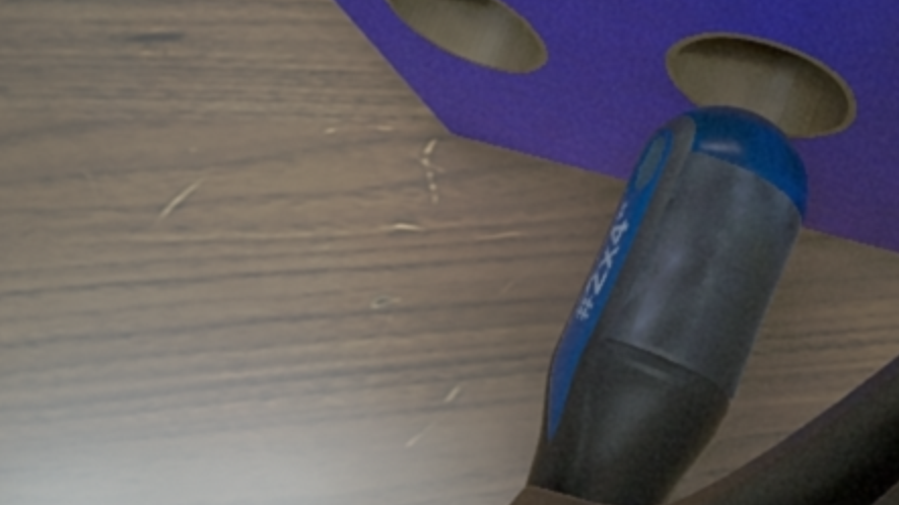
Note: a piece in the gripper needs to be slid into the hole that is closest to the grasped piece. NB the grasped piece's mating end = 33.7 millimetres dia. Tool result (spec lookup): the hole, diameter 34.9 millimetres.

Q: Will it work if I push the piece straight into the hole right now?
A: Not yet. Tilt the piece's tail end 2° right and 3° to the far side, pivoting on its leading end. Move the piece 1.9 mm to the near side. Then slide it straight in.
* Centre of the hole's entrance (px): (758,89)
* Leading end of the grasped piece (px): (747,124)
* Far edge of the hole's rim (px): (745,125)
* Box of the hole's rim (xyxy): [672, 37, 848, 134]
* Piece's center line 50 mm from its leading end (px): (650,358)
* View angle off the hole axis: 64°
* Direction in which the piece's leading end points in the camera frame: [0.39, -0.91, 0.16]
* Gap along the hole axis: 6.6 mm
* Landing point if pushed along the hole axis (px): (758,94)
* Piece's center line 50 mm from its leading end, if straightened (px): (660,364)
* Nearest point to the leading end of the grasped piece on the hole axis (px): (747,120)
